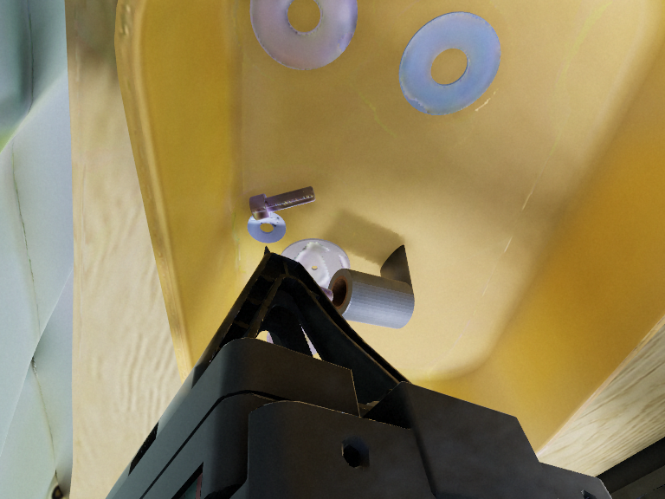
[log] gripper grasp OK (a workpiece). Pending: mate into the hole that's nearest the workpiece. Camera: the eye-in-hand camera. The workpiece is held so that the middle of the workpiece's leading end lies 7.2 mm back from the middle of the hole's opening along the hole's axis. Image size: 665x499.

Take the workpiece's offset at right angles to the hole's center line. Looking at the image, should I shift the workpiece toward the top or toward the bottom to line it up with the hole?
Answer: Shift it toward the top of the image.
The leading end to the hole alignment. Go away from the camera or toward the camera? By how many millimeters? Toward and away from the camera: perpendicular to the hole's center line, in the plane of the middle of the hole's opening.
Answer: Away, 6.6 mm
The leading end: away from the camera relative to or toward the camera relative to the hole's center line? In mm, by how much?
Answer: Toward, 6.6 mm
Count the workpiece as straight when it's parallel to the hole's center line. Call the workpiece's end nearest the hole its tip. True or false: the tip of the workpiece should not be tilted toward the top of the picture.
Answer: False
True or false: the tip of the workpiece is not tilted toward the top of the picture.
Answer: True
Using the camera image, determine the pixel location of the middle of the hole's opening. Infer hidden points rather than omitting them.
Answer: (338, 292)
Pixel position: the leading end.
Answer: (329, 298)
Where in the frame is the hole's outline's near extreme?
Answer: (346, 294)
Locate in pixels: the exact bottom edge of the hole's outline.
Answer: (336, 306)
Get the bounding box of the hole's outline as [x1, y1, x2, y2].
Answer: [331, 278, 346, 306]
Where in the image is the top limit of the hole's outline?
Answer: (341, 278)
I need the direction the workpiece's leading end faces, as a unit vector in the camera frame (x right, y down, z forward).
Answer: [0.83, 0.34, 0.45]
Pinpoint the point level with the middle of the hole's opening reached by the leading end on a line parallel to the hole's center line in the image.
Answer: (346, 301)
